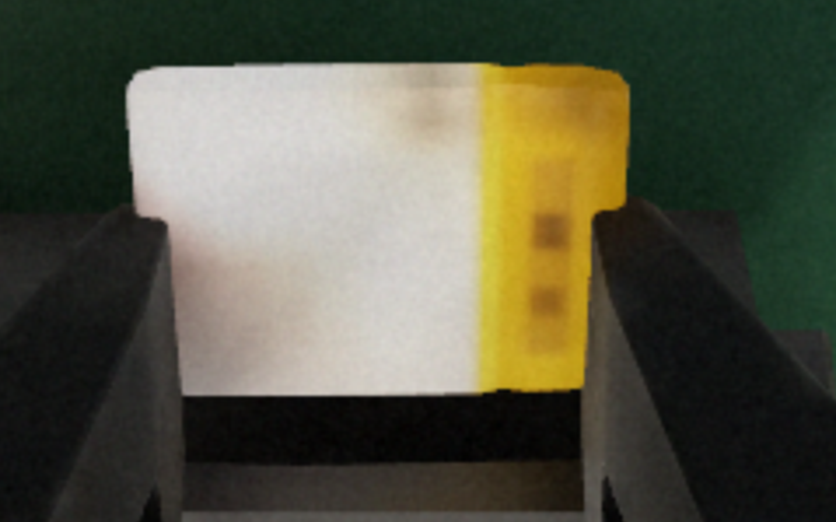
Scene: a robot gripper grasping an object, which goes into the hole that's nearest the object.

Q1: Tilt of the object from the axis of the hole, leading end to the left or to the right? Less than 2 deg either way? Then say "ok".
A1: ok
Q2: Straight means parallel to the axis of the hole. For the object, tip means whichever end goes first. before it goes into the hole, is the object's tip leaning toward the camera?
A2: yes
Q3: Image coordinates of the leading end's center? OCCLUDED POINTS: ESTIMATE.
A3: (383, 383)
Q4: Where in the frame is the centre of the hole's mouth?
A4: (374, 419)
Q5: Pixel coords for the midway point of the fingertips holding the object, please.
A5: (382, 301)
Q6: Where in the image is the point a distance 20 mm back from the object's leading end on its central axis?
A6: (378, 105)
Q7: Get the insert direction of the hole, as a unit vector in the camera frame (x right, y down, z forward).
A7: [-0.02, 0.64, 0.76]
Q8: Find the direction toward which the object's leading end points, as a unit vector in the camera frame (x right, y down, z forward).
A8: [0.01, 0.75, 0.67]
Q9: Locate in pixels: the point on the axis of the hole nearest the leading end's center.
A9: (374, 387)
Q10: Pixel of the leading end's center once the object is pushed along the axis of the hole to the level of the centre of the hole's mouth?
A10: (382, 415)
